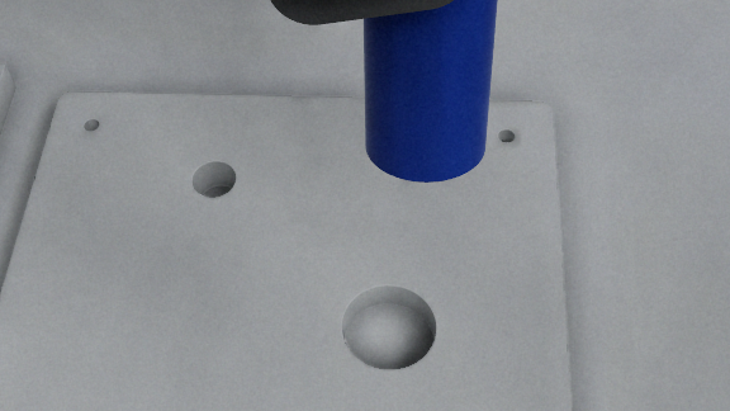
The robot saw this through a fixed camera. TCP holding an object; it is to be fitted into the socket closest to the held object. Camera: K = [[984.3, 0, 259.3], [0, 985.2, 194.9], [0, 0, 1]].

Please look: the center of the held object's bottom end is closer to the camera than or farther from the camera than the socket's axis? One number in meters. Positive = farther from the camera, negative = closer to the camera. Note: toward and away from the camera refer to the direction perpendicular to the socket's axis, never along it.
-0.0015
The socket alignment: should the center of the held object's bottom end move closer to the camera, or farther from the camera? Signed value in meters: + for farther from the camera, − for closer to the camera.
0.0015
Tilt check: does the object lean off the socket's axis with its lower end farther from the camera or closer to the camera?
Closer
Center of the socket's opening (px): x=388, y=326
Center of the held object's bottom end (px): x=424, y=147
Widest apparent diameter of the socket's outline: 93 px
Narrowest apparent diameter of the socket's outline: 82 px
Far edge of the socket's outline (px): x=390, y=285
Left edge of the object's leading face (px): x=365, y=146
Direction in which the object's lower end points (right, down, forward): [0.08, 0.76, 0.64]
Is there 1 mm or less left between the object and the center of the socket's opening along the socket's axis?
No
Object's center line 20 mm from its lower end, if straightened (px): x=430, y=46
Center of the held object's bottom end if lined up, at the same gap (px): x=389, y=138
